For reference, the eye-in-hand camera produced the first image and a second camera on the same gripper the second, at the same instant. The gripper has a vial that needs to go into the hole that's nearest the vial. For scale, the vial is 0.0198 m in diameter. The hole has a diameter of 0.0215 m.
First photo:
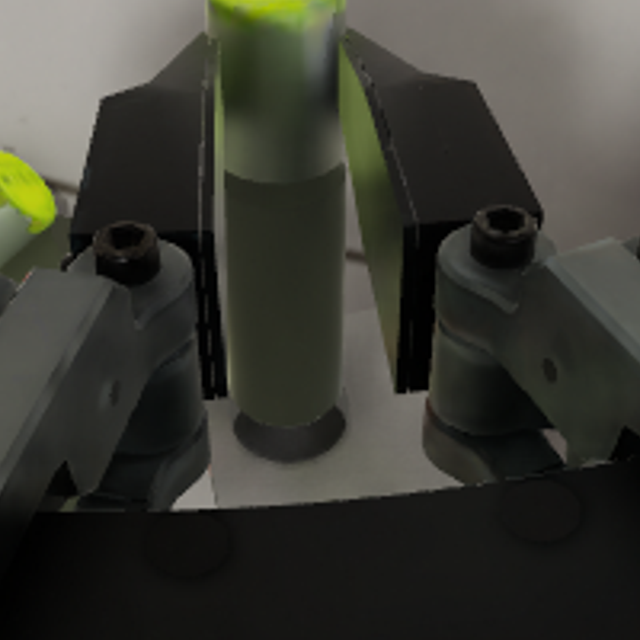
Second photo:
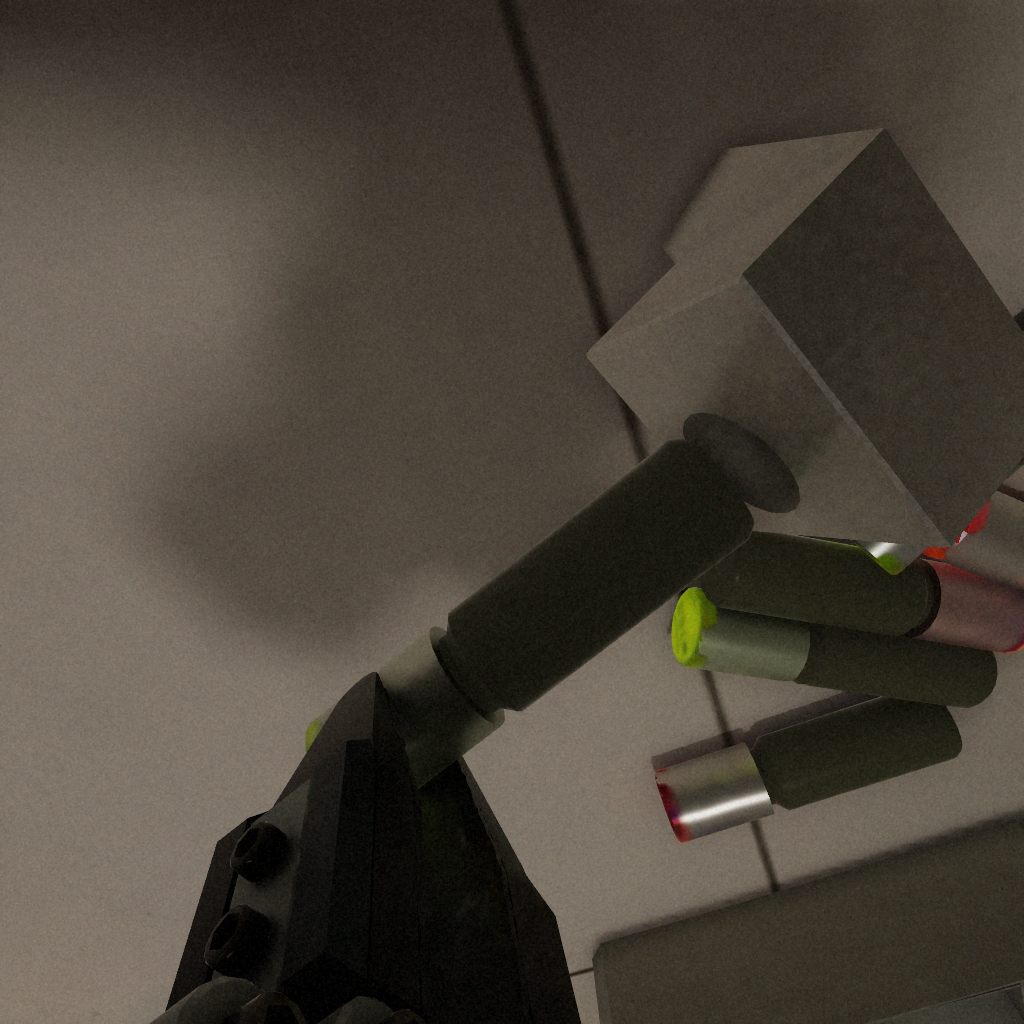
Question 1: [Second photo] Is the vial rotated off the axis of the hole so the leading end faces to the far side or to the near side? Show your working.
If it were straight, the vial would be seen about 67° from end-on
It's seen about 81° from end-on
Its back end leans 81 - 67 = 14° to the far side, so its leading end points to the near side
Answer: near side
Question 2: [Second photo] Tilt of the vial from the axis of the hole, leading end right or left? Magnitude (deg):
10° right
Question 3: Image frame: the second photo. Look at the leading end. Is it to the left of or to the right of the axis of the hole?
left
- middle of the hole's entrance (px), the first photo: (289, 409)
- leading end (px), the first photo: (286, 391)
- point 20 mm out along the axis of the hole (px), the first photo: (287, 355)
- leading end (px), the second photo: (716, 482)
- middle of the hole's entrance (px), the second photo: (738, 464)
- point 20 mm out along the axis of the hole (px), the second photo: (655, 555)
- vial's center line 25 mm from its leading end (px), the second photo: (591, 578)
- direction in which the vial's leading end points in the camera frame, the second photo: [0.78, -0.62, -0.09]
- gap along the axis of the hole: 3.9 mm
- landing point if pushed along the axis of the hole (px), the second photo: (732, 465)
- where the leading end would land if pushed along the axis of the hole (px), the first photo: (286, 401)
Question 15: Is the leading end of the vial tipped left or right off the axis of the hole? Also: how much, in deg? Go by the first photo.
1° left
